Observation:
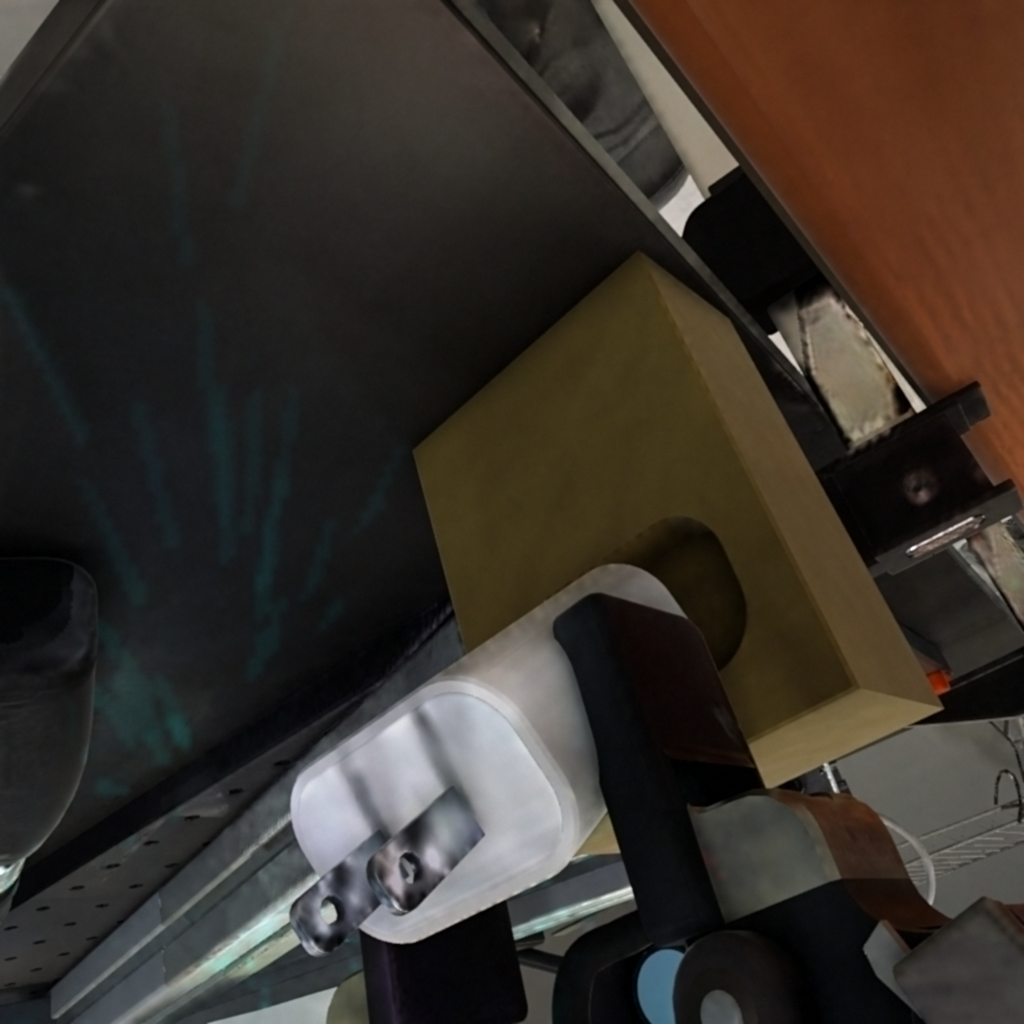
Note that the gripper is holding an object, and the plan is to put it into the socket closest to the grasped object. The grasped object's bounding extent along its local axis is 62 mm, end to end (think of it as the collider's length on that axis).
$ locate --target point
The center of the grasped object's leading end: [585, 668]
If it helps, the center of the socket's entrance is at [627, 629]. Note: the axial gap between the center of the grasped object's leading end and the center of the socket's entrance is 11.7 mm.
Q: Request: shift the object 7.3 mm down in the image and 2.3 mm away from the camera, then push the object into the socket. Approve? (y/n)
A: No. That move goes the wrong way. Swing the object's rear end 24° up in the image and 18° away from the camera, pivoting on its leading end. Shift the object 7.3 mm up in the image and 2.3 mm away from the camera. Then slide it straight in.
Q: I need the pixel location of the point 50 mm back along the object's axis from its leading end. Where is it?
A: [402, 834]
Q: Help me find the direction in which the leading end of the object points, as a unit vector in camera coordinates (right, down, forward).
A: [0.46, -0.21, 0.86]
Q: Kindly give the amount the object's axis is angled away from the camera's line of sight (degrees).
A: 32°
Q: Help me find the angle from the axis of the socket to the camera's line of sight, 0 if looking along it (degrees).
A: 36°
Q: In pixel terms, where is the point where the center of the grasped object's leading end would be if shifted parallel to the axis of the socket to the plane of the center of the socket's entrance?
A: [629, 676]
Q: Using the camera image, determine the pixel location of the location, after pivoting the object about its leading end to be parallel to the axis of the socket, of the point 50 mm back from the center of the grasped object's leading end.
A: [320, 619]
